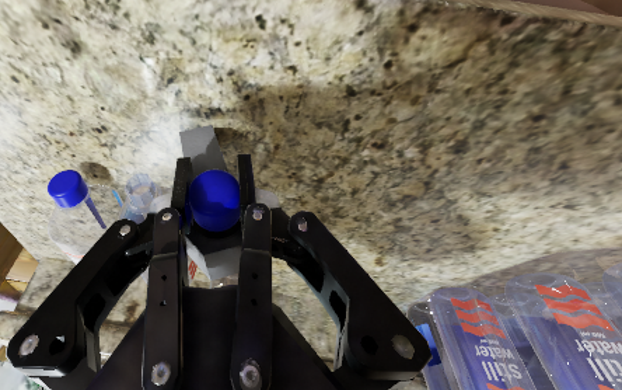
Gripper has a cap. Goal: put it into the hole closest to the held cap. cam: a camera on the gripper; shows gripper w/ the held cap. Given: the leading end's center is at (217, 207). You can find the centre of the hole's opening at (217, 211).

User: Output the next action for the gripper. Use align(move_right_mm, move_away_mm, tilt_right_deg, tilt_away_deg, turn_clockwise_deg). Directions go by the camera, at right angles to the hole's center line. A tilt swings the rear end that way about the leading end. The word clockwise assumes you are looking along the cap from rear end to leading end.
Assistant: align(-0.2, -1.5, 0, 2, 0)

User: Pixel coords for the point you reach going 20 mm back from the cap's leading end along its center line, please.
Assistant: (213, 189)

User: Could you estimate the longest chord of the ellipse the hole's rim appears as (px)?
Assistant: 56 px

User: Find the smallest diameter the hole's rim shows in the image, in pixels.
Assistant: 50 px

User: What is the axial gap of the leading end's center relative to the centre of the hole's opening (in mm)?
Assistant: 2 mm

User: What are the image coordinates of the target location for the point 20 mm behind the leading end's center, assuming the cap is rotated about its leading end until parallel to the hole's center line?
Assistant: (213, 188)

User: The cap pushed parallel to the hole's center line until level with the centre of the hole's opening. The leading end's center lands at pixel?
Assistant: (217, 209)

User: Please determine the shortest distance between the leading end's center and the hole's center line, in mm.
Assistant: 2 mm
